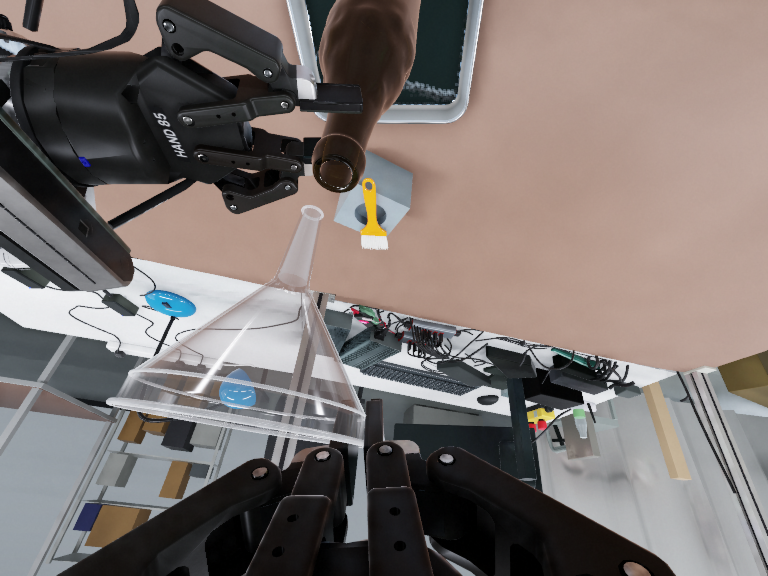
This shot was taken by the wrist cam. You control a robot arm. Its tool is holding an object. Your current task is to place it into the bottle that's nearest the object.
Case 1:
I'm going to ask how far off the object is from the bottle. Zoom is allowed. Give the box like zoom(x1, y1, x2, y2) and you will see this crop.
zoom(260, 130, 420, 290)
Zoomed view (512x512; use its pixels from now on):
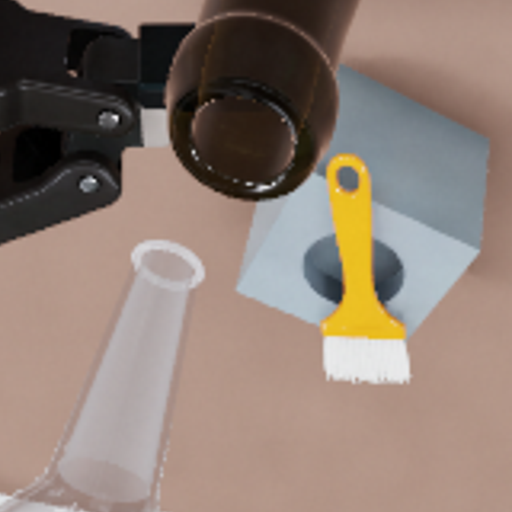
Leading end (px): (169, 261)
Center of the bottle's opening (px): (242, 144)
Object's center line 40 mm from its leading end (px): (107, 465)
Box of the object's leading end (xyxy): [133, 237, 205, 284]
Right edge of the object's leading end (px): (204, 273)
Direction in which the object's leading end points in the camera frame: [0.15, -0.89, 0.44]
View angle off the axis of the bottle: 41°
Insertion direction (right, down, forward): [0.10, -0.83, 0.55]
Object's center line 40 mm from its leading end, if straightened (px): (113, 450)
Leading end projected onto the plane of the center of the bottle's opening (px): (207, 131)

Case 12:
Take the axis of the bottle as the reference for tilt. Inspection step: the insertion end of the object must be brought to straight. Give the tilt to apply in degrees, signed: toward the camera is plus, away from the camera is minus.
-7°

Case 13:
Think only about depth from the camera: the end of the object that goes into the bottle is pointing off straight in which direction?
Toward the camera

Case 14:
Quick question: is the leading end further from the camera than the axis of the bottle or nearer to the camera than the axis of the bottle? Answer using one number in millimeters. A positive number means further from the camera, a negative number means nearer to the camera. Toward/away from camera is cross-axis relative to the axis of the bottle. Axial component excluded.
0

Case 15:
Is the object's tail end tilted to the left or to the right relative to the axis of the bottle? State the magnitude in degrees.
0°

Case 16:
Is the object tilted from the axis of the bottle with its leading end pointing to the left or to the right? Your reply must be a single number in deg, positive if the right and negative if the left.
0

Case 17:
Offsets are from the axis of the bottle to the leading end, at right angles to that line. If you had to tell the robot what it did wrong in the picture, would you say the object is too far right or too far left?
I'd say it's too far left.

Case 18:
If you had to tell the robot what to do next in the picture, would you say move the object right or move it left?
I'd say move it right.
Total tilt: 7°
